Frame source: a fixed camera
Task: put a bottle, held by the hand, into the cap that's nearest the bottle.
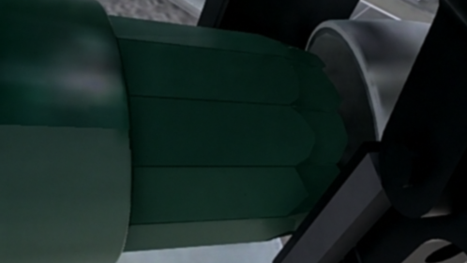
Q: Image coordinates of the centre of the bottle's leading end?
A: (305, 142)

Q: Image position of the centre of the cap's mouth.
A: (337, 137)

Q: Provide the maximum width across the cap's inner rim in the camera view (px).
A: 200 px

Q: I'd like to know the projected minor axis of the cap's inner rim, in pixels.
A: 69 px

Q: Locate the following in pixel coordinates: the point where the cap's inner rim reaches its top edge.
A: (320, 34)

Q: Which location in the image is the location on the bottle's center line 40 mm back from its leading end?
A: (25, 135)

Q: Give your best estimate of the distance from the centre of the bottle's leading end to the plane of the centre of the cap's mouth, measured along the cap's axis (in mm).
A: 5.7 mm

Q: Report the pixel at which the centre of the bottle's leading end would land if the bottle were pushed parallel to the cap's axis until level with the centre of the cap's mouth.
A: (337, 137)

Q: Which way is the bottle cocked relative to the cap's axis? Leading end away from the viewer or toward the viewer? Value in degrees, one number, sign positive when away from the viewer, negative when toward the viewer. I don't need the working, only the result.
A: +9

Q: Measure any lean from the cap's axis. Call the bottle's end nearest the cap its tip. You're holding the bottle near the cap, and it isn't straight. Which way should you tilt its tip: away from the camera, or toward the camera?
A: toward

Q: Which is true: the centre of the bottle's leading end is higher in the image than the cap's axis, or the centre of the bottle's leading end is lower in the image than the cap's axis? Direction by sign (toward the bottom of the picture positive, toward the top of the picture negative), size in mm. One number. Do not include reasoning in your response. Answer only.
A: +0.1
